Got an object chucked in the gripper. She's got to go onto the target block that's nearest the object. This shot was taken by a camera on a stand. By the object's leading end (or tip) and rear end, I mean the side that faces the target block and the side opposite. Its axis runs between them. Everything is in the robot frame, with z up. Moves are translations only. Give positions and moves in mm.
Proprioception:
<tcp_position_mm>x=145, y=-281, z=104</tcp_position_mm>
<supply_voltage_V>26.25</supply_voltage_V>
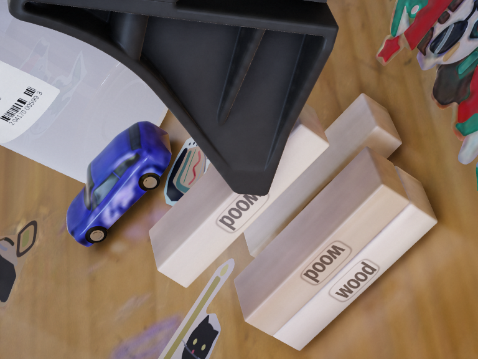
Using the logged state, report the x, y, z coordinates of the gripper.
x=145, y=-281, z=104

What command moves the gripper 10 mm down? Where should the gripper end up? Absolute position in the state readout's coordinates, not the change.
x=145, y=-281, z=94
